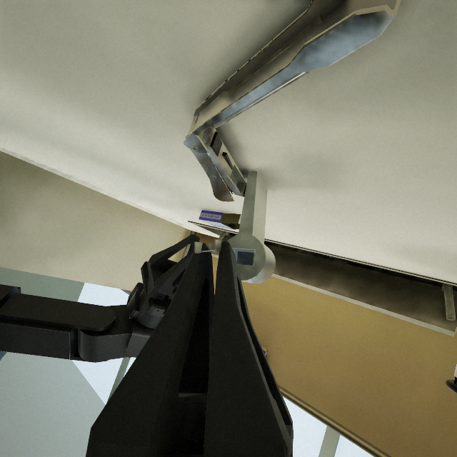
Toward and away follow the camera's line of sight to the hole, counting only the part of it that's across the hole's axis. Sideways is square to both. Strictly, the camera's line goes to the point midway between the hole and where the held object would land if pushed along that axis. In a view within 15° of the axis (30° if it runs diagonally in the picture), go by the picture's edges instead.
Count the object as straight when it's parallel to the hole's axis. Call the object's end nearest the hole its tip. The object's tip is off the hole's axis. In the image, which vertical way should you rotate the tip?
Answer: Down
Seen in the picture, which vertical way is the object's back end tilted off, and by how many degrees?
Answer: Down, 5°
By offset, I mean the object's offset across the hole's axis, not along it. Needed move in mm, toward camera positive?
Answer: 2 mm
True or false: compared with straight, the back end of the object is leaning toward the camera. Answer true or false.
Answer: true
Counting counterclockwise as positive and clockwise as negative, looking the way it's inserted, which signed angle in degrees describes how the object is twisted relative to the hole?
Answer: 11°
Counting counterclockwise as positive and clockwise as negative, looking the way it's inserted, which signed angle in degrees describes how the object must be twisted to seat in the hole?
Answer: -11°
